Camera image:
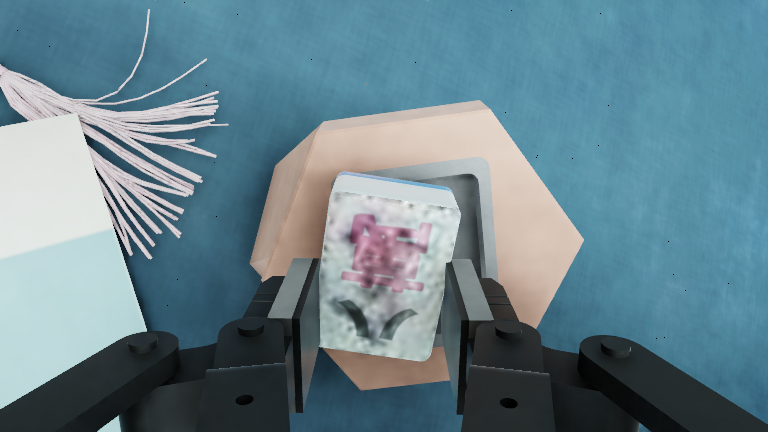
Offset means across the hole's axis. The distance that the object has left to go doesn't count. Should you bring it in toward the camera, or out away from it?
Out away from it
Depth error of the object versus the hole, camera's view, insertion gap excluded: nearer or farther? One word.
nearer
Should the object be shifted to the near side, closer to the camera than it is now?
No
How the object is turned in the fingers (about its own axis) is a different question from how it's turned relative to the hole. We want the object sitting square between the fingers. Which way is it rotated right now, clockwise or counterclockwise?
Right now it's rotated clockwise, by 9°.
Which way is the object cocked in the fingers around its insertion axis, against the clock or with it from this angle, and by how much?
With the clock, 9°
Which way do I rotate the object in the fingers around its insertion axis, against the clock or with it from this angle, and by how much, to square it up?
Against the clock, 9°
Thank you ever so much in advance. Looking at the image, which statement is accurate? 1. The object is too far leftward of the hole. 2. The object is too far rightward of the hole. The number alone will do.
1
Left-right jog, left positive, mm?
-10 mm
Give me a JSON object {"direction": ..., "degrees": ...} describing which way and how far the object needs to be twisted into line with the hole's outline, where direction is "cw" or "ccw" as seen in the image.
{"direction": "ccw", "degrees": 17}
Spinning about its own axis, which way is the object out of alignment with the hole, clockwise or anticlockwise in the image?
It's out clockwise.
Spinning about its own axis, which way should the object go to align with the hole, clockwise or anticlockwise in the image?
It should go anticlockwise.
